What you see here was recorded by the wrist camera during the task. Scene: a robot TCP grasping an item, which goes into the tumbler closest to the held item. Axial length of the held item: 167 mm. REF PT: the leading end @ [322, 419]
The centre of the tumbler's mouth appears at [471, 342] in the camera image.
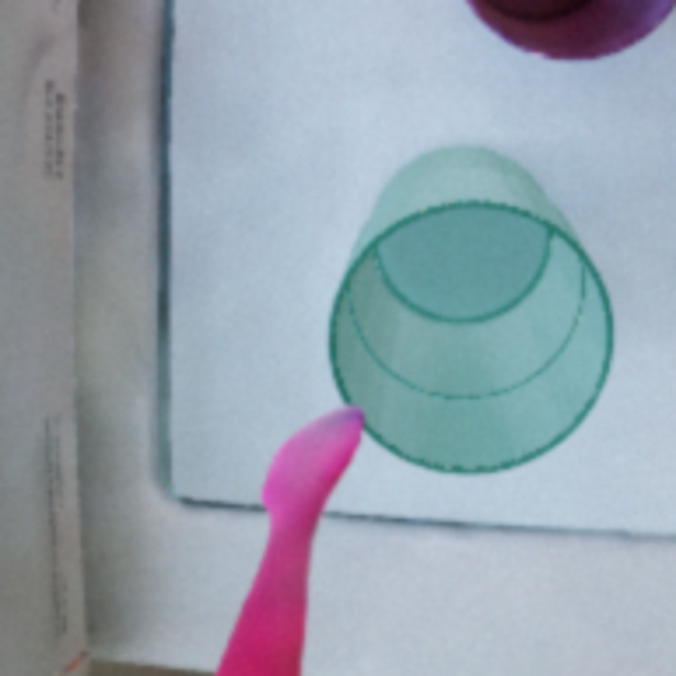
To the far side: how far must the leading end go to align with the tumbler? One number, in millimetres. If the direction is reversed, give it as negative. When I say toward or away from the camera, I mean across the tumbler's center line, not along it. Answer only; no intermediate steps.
-23.0
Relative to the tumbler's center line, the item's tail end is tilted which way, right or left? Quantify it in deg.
0 degrees
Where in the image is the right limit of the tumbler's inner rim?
[605, 359]
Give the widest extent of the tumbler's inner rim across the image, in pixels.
273
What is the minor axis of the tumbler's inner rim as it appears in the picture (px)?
259
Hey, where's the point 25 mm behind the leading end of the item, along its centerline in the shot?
[313, 454]
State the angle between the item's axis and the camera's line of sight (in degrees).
21
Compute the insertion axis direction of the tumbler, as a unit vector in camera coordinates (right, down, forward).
[0.01, -0.22, 0.98]
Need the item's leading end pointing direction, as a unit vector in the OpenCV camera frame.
[0.00, -0.21, 0.98]
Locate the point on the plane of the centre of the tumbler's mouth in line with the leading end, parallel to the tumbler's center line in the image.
[327, 404]
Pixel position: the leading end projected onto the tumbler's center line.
[472, 355]
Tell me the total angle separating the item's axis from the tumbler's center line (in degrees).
1
